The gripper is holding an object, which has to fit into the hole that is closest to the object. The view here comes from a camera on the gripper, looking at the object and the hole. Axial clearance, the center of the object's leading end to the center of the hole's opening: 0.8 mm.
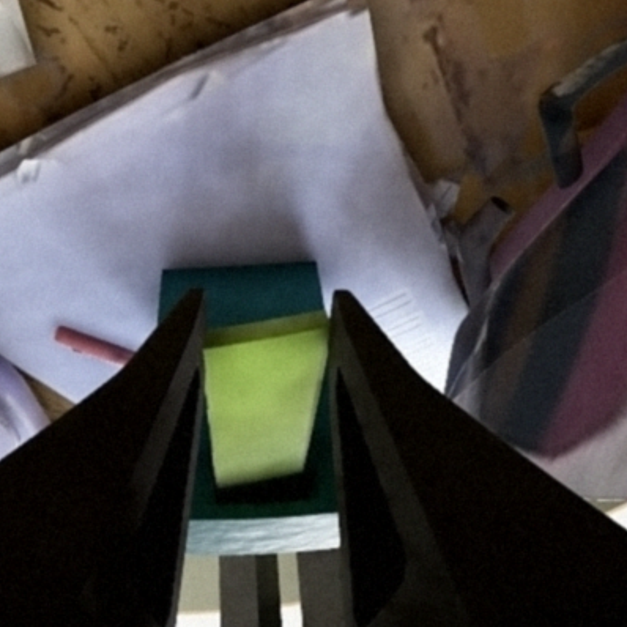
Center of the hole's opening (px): (264, 487)
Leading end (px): (258, 473)
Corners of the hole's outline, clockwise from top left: (210, 473), (316, 468), (320, 499), (211, 504)
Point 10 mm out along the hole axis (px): (265, 476)
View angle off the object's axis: 21.8°
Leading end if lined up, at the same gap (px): (264, 486)
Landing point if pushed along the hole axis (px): (258, 474)
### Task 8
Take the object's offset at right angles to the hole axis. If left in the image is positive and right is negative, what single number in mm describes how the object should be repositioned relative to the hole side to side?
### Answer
-1.9 mm
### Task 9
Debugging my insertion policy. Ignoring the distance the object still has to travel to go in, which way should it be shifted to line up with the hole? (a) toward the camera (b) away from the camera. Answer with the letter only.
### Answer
a
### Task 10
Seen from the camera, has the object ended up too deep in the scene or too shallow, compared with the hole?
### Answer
Too deep
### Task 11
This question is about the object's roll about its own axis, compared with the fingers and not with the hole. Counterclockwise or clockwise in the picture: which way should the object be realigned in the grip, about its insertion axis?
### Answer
clockwise
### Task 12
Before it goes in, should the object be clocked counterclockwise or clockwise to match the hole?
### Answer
clockwise
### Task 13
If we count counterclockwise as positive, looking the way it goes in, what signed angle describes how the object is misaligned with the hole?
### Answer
10.0°
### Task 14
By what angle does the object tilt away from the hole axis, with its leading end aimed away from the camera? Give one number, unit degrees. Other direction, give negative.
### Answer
-1.0
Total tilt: 1.2°
